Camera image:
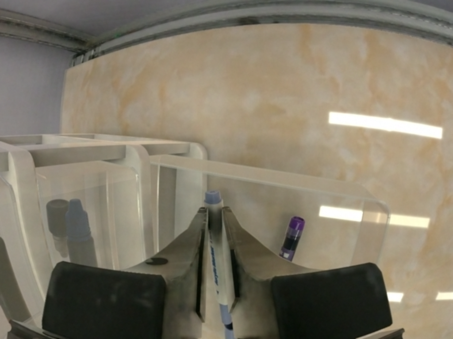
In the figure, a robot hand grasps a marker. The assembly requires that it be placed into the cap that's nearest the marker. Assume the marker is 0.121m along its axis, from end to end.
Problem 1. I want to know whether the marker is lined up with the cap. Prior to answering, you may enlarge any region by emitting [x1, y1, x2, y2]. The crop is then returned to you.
[180, 239, 280, 339]
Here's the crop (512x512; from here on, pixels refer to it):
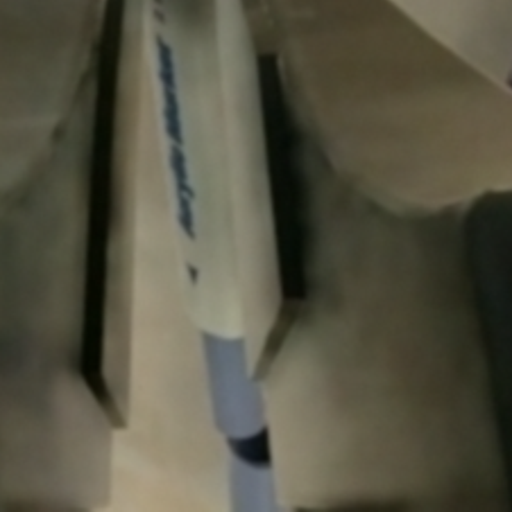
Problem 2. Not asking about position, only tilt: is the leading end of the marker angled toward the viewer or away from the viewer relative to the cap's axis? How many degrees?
5 degrees away
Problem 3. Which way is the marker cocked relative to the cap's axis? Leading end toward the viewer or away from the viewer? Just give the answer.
Away
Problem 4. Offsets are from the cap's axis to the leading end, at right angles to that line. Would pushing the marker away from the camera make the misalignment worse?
No
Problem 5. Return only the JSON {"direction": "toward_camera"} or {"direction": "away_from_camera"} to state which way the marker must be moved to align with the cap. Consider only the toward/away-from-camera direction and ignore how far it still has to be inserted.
{"direction": "away_from_camera"}
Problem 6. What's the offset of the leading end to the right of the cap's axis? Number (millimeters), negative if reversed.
-4
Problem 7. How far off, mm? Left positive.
4 mm
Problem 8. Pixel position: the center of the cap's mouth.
(262, 444)
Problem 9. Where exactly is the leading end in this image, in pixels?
(240, 418)
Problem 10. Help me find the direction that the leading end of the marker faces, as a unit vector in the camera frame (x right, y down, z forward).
[0.08, 0.98, 0.20]
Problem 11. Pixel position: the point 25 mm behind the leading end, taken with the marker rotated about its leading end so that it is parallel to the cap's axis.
(236, 313)
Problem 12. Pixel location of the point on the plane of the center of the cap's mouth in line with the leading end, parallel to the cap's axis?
(241, 455)
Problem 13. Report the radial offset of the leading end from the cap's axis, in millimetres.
5
